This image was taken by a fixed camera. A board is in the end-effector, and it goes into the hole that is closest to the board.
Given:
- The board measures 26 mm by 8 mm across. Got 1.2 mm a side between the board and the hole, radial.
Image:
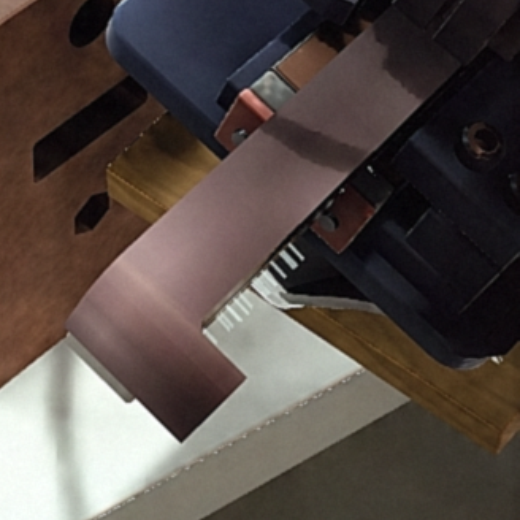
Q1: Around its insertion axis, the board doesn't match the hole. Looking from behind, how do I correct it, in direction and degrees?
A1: Clockwise by 5°
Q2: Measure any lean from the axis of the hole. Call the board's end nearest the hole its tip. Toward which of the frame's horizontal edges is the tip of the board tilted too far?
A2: Toward the bottom edge
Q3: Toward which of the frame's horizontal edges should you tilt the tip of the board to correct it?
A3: Toward the top edge
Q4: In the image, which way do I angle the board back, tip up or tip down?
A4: Tip up
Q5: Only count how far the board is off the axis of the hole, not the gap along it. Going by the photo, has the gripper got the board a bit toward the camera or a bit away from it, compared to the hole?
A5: A bit away from the camera, 6 mm.
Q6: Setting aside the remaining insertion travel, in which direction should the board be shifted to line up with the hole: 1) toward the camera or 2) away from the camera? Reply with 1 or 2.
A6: 1
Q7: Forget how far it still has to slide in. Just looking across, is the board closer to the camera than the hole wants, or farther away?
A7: farther away
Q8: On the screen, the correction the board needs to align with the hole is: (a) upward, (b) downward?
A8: (b) downward
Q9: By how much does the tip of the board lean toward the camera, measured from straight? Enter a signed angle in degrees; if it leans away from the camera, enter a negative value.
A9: 2°
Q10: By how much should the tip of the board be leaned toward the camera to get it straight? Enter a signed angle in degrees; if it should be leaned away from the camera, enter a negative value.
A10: -2°
